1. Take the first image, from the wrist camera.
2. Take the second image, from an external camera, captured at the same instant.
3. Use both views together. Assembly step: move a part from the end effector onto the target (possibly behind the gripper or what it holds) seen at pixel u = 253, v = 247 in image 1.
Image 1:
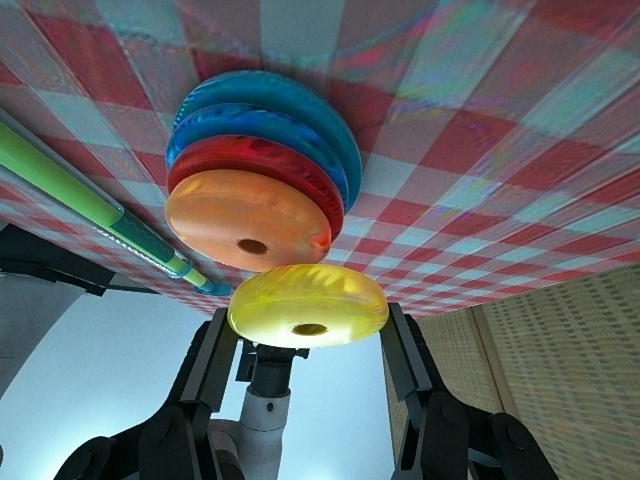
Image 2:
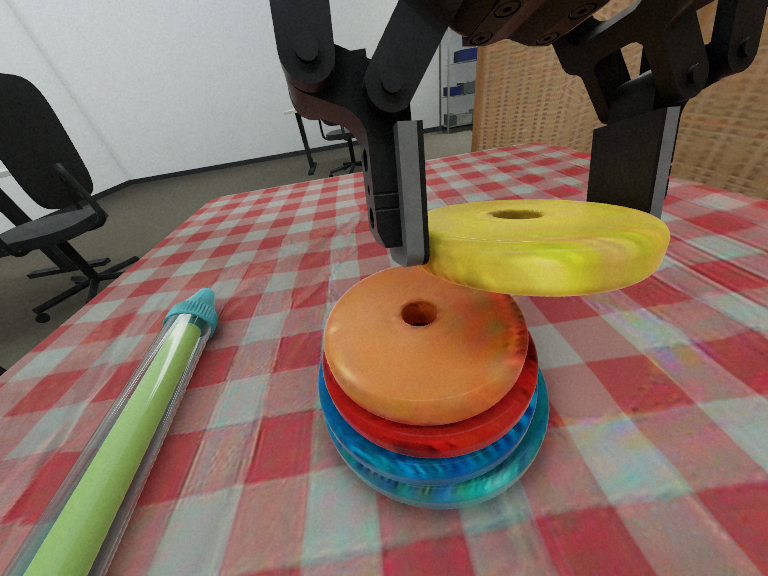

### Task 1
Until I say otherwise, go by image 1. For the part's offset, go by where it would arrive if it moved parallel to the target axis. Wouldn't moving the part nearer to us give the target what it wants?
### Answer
Yes
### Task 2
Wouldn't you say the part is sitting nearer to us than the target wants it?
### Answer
No
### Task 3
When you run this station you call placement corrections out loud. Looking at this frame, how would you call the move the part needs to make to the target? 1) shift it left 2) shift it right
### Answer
1
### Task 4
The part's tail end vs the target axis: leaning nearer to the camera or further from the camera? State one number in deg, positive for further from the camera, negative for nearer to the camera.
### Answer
-12
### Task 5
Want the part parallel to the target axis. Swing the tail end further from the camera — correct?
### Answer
Yes
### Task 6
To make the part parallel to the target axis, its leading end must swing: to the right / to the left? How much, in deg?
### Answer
3 degrees right
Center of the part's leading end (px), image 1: (309, 302)
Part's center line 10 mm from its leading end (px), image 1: (309, 321)
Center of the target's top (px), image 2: (419, 312)
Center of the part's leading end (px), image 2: (512, 253)
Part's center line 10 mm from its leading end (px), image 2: (515, 226)
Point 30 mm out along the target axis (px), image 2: (414, 253)
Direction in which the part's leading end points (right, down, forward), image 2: [0.08, 0.90, 0.42]
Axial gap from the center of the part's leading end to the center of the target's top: 25.5 mm
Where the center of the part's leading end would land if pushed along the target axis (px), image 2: (503, 304)
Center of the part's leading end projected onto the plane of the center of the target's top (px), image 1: (314, 259)
